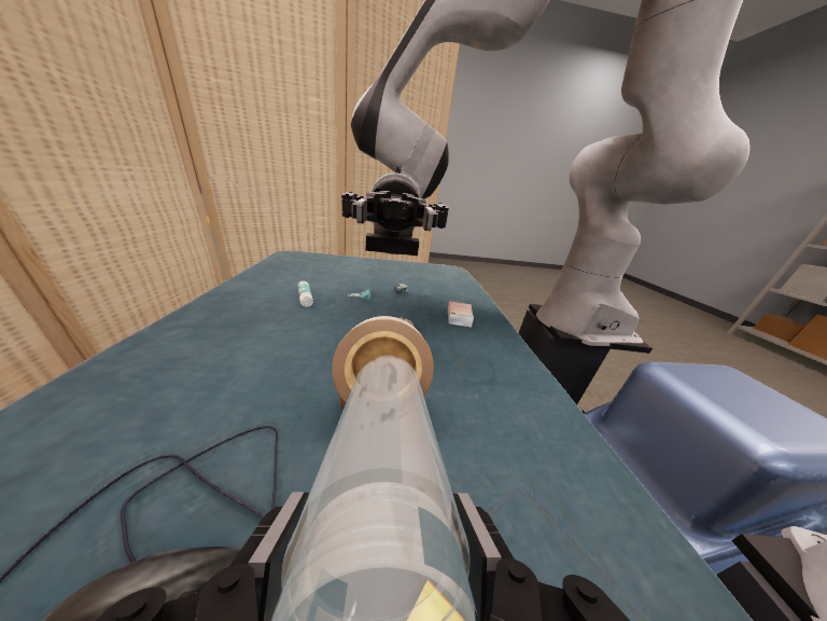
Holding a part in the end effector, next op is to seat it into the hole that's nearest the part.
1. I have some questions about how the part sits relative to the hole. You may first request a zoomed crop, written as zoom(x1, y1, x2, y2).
zoom(130, 171, 580, 621)
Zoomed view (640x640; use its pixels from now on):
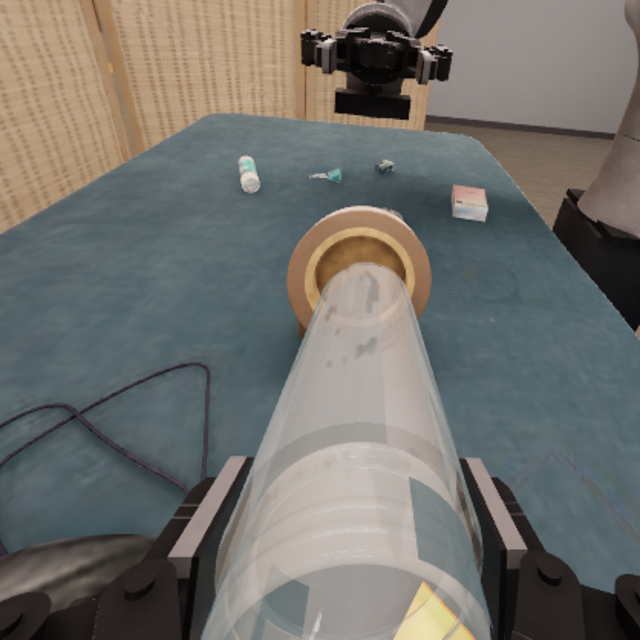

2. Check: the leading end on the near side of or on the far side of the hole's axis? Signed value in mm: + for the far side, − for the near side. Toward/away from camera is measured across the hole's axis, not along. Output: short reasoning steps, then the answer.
Leading end at (365, 305), hole at (360, 281)
Gap along the axis ≈ 3.6 mm
Pushed straight in, it lands at (365, 303)
Its miss has a component of 21.7 px to the far side
Scale that way ≈ 1.31 px/mm
Offset = 21.7 / 1.31 = 16.6 mm
So: 16.6

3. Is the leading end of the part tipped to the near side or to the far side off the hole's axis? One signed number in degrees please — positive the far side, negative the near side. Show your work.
Leading end at (365, 305)
50 mm back along its center line: (364, 338)
If it were straight, that would be at (364, 336)
The difference has a component of 1.7 px to the far side
At about 1.63 px/mm, that's 1.7 / 1.63 = 1.0 mm
Its tail end leans asin(1.0 / 50) = 1° that way, so its leading end points to the near side
So: -1

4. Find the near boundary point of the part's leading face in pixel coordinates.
(368, 261)

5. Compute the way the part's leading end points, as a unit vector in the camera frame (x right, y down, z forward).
[-0.09, -0.09, 0.99]

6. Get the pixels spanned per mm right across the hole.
1.3

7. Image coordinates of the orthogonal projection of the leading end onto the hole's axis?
(360, 283)
